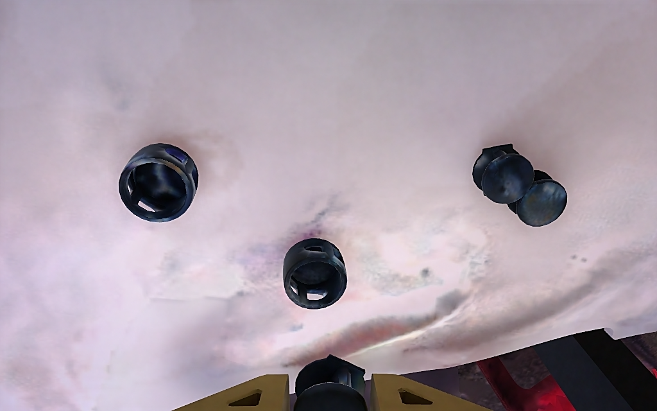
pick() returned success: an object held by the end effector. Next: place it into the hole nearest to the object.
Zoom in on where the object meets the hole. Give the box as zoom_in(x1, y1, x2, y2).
zoom_in(180, 141, 450, 411)
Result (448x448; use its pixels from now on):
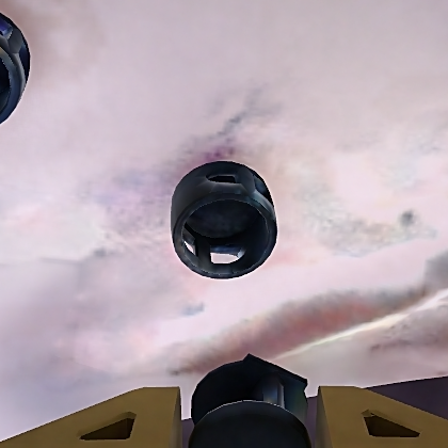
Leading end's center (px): x=249, y=404
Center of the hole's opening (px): x=225, y=238
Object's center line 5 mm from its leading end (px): x=249, y=438
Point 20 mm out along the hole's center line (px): x=237, y=325
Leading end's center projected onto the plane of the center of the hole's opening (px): x=225, y=228

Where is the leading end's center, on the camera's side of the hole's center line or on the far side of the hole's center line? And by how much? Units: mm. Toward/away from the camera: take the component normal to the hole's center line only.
2 mm to the camera's side

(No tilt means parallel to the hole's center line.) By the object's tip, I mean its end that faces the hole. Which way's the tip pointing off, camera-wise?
Away from the camera.

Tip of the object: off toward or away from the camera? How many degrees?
Away, 2°
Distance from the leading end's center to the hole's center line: 2 mm
